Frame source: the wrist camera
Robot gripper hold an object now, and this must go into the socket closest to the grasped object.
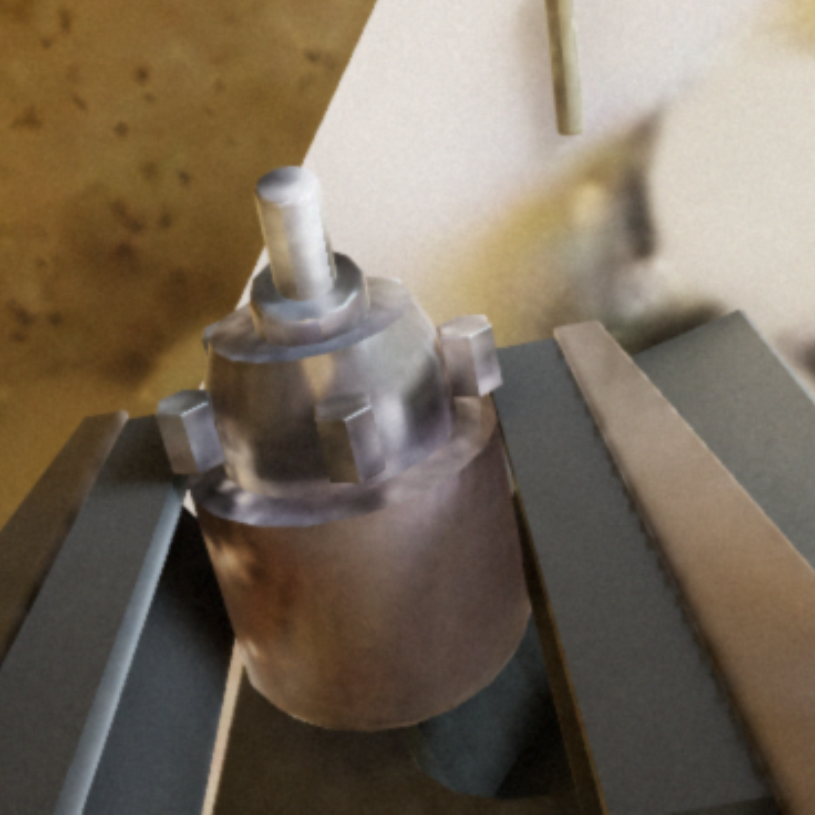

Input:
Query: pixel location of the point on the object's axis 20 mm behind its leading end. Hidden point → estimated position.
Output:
[348, 466]
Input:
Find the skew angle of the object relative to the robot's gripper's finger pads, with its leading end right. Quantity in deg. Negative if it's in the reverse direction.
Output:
1
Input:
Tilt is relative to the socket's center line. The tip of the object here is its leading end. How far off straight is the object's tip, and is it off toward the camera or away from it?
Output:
6°, away from the camera
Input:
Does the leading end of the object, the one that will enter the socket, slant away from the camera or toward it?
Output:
away
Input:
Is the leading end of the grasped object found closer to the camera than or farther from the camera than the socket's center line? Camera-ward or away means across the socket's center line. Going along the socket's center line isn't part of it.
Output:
farther
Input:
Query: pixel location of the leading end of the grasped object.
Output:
[391, 638]
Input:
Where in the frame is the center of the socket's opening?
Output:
[568, 652]
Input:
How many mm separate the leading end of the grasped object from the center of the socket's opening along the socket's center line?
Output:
3.8 mm
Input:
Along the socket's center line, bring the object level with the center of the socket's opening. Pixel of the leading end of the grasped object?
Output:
[407, 667]
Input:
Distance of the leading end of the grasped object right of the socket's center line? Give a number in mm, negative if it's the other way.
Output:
-14.2
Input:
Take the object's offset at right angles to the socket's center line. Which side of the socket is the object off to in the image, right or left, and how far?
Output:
Left, 14.2 mm
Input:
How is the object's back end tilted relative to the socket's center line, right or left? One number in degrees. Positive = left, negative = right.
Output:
-14
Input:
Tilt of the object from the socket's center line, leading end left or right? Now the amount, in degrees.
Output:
14° left
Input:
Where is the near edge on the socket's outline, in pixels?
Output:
[642, 760]
